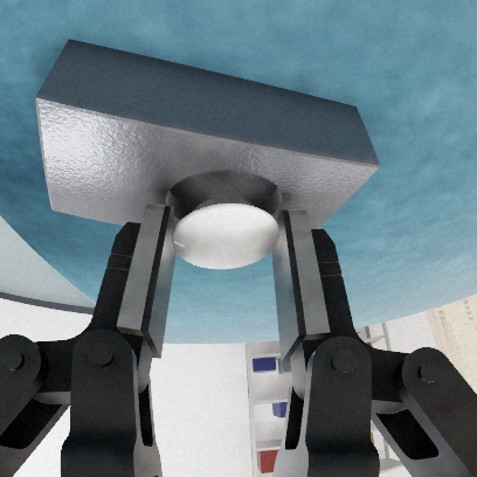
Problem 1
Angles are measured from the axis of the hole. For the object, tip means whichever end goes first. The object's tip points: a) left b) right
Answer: a
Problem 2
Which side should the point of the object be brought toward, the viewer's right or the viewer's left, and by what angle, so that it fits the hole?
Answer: The viewer's right, 3°
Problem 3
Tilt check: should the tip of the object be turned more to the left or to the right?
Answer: right
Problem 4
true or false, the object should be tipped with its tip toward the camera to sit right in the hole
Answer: true
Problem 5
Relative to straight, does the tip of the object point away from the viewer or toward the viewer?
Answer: away
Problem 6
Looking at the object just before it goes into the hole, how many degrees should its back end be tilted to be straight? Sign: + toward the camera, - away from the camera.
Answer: -11°
